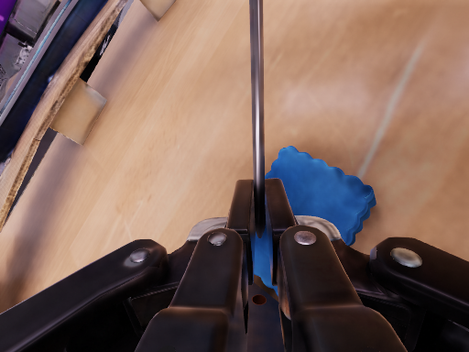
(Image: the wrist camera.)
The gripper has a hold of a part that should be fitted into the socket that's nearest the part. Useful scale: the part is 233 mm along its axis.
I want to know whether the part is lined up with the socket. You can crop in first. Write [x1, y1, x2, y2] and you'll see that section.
[160, 160, 350, 350]
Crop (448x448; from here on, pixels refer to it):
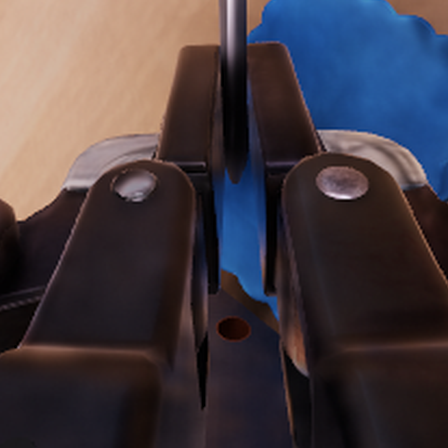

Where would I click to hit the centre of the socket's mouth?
(233, 328)

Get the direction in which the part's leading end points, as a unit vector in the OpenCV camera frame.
[0.06, 0.96, 0.26]

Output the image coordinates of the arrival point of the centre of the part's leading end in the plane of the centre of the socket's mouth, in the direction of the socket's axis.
(232, 336)

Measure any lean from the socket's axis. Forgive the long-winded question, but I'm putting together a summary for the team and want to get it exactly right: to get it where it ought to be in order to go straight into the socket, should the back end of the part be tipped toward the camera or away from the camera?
Away

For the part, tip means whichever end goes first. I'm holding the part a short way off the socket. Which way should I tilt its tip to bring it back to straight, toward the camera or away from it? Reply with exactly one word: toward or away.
toward

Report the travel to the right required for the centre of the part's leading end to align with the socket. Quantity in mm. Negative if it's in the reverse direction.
0

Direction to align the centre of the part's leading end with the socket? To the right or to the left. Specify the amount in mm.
0 mm

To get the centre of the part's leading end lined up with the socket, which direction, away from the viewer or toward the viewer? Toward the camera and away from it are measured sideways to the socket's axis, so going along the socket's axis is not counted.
Away

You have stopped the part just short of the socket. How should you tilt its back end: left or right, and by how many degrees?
Right, 3.0°

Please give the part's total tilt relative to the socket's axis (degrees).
5.7
